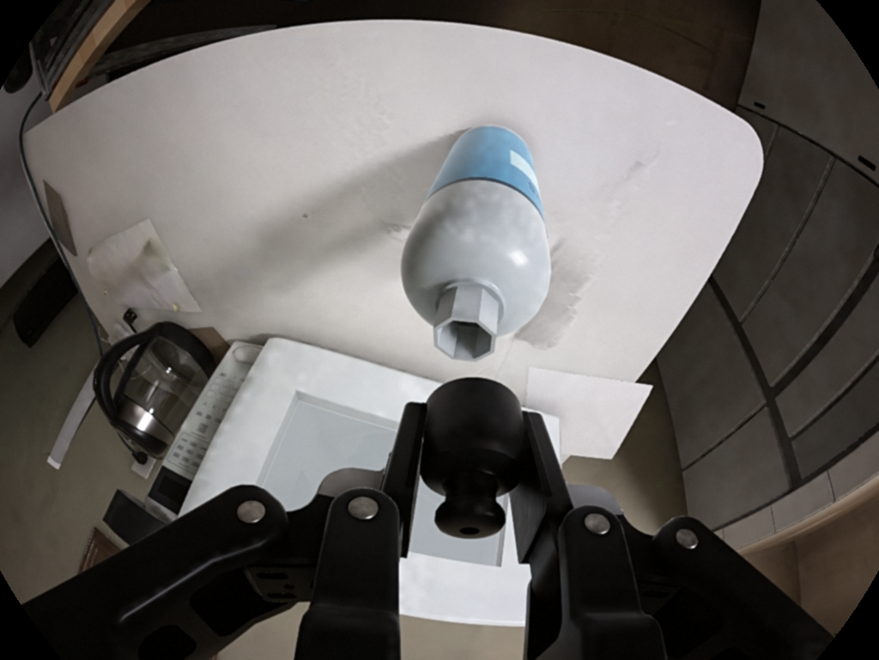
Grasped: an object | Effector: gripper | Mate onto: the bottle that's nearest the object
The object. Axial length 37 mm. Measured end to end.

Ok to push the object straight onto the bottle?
Not yet. Swing the object's rear end 4° left and 13° away from the camera, pivoting on its leading end. Shift the object 0.58 cm left. Then slide it straight on.

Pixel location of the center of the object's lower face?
(472, 411)

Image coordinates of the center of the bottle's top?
(464, 340)

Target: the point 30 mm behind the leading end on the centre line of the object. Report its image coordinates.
(470, 505)

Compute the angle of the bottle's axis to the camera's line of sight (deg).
48°

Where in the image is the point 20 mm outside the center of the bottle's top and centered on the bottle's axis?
(456, 389)

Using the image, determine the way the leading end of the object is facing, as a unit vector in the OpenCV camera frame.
[0.08, -0.55, 0.83]

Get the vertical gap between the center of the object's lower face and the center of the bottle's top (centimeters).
2.72 cm

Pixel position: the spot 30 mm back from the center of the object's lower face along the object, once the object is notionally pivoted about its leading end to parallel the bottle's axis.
(457, 513)

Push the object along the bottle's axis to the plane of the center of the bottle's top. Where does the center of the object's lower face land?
(481, 341)
